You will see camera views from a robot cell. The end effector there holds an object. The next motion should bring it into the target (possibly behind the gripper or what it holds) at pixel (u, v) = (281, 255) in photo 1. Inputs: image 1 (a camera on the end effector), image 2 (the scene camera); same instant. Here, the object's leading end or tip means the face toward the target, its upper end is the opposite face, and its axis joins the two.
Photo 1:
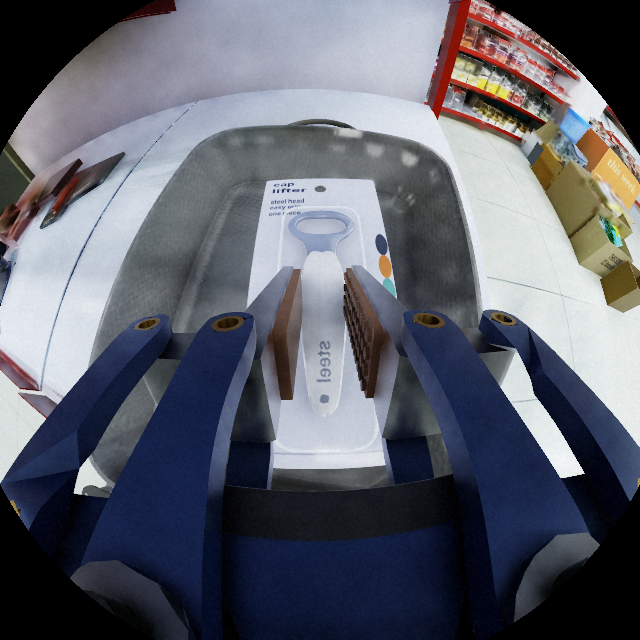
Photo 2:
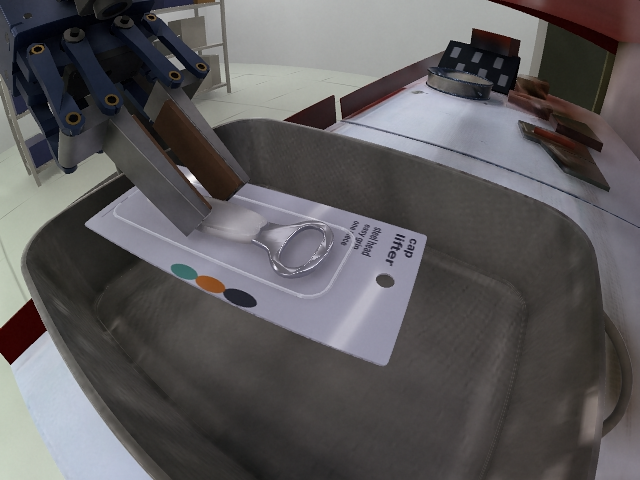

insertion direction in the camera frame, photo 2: [-0.01, 0.76, 0.65]
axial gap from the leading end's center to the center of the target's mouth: 9.3 mm
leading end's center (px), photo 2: (234, 229)
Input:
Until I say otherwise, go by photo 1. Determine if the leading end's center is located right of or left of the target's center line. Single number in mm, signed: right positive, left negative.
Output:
18.3
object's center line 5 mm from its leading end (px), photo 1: (322, 280)
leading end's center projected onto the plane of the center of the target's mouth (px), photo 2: (237, 245)
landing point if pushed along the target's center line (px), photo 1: (322, 294)
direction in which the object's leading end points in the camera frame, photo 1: [0.00, 0.35, 0.94]
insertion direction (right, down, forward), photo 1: [0.00, 0.32, 0.95]
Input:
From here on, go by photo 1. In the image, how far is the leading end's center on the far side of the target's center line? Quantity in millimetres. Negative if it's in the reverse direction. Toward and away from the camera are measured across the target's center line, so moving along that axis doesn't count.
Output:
-26.6
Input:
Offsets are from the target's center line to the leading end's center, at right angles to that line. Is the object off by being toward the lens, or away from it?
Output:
Toward the lens, 26.6 mm.
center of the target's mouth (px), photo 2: (303, 232)
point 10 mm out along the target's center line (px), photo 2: (303, 215)
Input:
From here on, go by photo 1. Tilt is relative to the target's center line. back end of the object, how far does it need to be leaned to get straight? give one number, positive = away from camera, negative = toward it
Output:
-2°
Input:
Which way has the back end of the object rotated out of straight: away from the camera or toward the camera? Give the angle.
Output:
Away from the camera, 2°
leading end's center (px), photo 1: (322, 285)
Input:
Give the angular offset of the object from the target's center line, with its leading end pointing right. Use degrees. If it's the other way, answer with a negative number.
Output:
0
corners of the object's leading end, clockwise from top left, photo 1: (266, 181), (373, 181), (408, 461), (240, 464)
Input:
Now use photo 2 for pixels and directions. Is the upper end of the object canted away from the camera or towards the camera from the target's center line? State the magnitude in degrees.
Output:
towards, 1 degree
